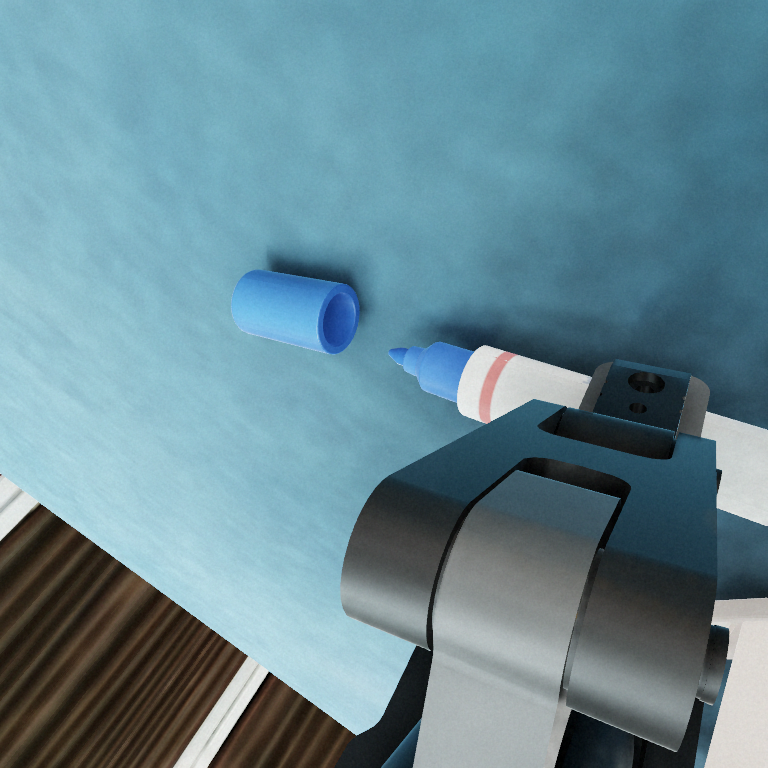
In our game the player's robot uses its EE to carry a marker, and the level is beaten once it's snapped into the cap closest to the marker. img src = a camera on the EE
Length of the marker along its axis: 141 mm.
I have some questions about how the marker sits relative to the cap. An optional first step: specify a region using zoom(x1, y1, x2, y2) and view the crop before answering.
zoom(260, 210, 490, 440)
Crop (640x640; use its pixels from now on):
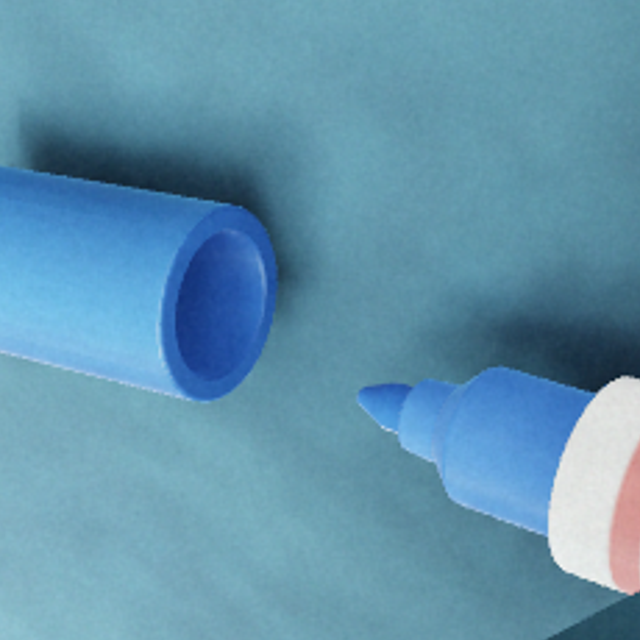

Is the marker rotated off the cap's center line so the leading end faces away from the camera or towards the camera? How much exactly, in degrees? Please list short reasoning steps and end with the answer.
If it were straight, the marker would be seen about 60° from end-on
It's seen about 60° from end-on
Its back end leans 60 - 60 = 0°
Answer: 0°

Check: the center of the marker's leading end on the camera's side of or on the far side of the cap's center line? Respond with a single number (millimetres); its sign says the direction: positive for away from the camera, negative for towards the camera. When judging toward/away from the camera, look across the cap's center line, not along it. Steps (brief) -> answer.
Leading end at (360, 395), cap at (222, 305)
Gap along the axis ≈ 13.0 mm
Pushed straight in, it lands at (248, 369)
Its miss has a component of 39.5 px away from the camera
Scale that way ≈ 5.82 px/mm
Offset = 39.5 / 5.82 = 6.8 mm
Answer: 6.8
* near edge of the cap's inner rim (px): (179, 294)
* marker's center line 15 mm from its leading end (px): (495, 440)
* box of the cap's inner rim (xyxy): [177, 232, 264, 377]
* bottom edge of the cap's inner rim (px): (206, 377)
